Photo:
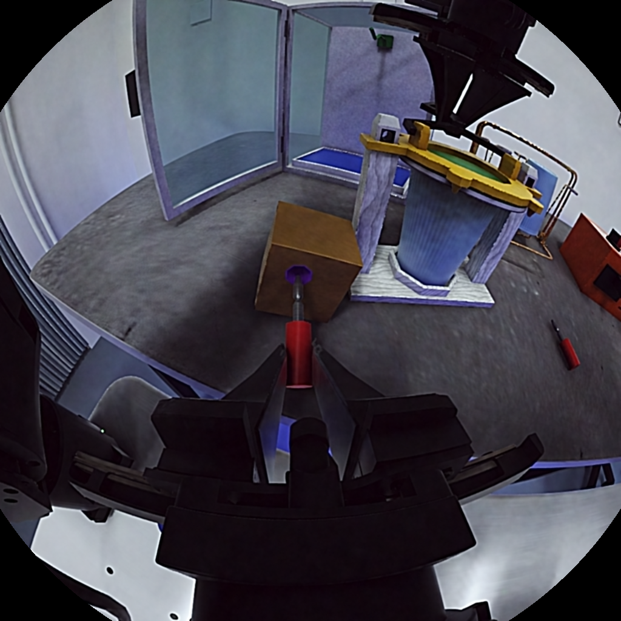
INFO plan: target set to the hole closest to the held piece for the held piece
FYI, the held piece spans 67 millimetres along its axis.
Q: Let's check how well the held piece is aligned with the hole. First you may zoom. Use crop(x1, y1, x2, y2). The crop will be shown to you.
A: crop(240, 240, 370, 370)
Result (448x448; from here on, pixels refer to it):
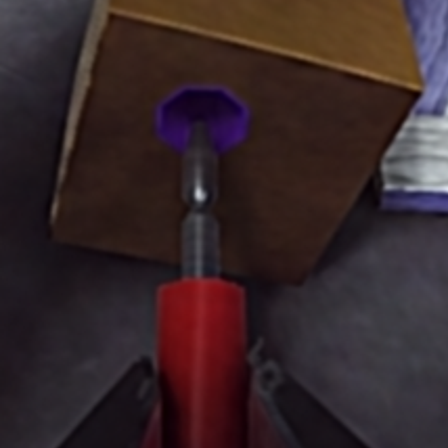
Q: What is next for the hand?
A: Tilt the held piece's rear end 16° to the near side, pivoting on its leading end. Shift the held piece 1.8 mm to the far side. Then push it straight in.
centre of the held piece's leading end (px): x=199, y=123
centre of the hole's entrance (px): x=202, y=122
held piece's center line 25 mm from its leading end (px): x=200, y=252
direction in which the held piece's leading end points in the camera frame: [-0.03, -0.92, 0.39]
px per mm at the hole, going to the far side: 4.0
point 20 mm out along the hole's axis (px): x=200, y=203
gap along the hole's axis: 2.4 mm
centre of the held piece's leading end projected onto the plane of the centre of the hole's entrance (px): x=199, y=114
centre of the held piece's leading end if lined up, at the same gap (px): x=201, y=130
